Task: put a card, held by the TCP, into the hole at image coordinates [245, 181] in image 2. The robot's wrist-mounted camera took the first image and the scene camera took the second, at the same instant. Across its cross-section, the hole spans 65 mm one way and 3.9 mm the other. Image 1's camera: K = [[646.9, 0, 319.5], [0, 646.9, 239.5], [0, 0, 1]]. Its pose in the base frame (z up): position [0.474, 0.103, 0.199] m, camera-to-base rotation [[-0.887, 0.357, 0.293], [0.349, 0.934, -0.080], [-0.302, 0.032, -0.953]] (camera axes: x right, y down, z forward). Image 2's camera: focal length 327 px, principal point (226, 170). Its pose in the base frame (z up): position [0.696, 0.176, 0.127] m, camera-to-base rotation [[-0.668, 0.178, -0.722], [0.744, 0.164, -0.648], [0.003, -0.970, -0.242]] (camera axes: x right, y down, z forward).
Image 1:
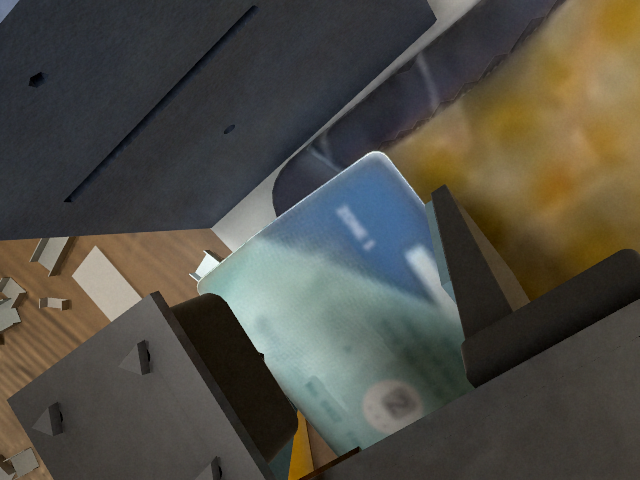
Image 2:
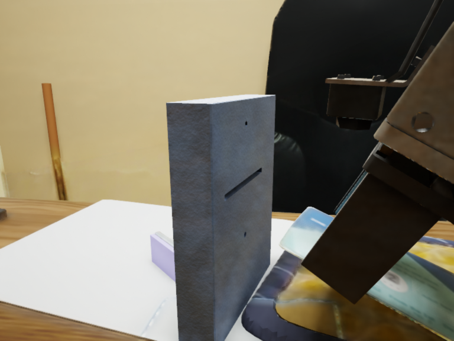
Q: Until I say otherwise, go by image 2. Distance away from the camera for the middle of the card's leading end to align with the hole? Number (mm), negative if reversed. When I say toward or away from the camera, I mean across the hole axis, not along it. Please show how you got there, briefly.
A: Image 2: leading end at (293, 222), hole at (245, 181)
Image 1: leading end at (277, 216), hole at (156, 110)
Let g be the gap along the axis, d the offset away from image 2's camera, and s the offset downward in image 2
s ≈ 20.7 mm
In image 2 it looks 32.4 mm out along the axis: 0.94 g + 0.34 d - 0.02 s = 32.4
In image 1 it looks 8.2 mm across the axis (right is positive): 1.0 d - 0.01 s = 8.2
Solving: g = 31.9 mm, d = 8.4 mm
So: -8.4
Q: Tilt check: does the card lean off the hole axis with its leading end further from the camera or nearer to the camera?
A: nearer
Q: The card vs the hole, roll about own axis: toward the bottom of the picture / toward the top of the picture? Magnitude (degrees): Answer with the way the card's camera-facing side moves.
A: 2° down
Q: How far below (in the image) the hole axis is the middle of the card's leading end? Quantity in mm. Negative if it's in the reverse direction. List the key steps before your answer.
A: Leading end at (293, 222), hole at (245, 181)
Gap along the axis ≈ 31.8 mm
Pushed straight in, it lands at (245, 214)
Its miss has a component of 32.2 px toward the bottom of the picture
Scale that way ≈ 1.55 px/mm
Offset = 32.2 / 1.55 = 20.8 mm
So: 20.8
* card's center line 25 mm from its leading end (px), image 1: (338, 292)
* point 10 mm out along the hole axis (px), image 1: (181, 143)
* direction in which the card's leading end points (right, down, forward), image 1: [-0.62, -0.77, -0.15]
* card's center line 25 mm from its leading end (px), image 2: (332, 242)
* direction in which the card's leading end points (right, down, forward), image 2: [-0.84, -0.41, 0.36]
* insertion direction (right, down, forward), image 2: [-0.91, -0.10, 0.39]
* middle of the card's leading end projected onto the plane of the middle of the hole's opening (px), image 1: (204, 122)
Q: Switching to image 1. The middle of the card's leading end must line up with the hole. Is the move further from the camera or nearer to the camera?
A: nearer
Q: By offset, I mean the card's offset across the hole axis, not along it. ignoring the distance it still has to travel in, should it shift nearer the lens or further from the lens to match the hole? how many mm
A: nearer the lens, 21.0 mm
